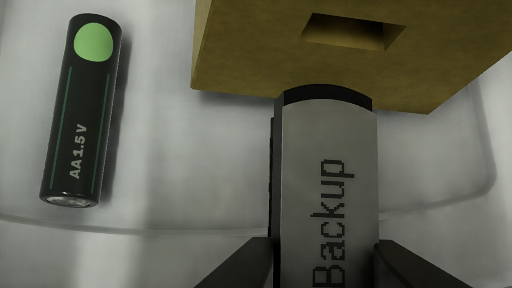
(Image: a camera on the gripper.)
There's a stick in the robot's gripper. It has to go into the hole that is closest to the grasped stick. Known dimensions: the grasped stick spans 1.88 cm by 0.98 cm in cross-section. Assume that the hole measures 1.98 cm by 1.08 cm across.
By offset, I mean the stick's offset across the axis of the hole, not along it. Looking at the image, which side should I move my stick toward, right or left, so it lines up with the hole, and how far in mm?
Right, 6.1 mm
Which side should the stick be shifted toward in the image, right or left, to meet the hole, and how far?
Right, 6.1 mm
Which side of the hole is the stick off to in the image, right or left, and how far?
Left, 6.1 mm
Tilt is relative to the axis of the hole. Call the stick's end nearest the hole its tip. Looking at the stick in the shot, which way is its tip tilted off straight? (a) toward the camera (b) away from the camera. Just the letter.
a
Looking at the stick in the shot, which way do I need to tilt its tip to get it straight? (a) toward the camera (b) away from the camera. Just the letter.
b
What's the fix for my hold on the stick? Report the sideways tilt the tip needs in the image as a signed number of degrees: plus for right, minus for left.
-2°
